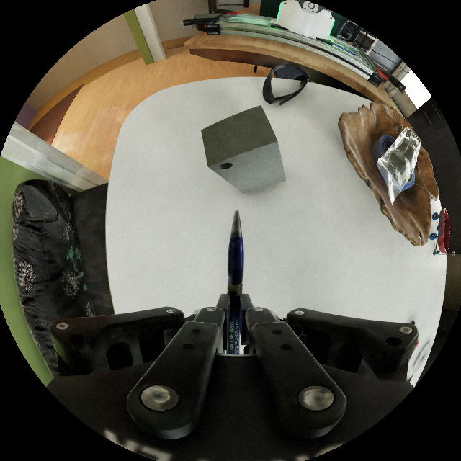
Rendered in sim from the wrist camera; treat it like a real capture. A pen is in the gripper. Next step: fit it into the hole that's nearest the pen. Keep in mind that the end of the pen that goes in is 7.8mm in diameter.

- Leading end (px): (236, 210)
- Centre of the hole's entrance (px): (226, 166)
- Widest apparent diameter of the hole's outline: 13 px
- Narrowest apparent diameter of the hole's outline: 6 px
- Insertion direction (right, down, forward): [-0.21, -0.97, 0.12]
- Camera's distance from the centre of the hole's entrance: 12.5 cm
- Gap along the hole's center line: 0.0330 m
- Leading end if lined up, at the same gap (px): (236, 208)
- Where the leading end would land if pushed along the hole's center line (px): (227, 169)
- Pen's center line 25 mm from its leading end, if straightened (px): (244, 245)

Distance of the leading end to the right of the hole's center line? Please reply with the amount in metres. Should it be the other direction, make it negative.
0.0001

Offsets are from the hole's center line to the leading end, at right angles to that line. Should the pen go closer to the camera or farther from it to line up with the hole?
Closer

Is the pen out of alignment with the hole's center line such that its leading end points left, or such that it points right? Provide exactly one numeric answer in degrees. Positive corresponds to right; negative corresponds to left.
13

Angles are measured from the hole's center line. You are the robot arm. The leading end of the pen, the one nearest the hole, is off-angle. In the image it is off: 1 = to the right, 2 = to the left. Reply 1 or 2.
1
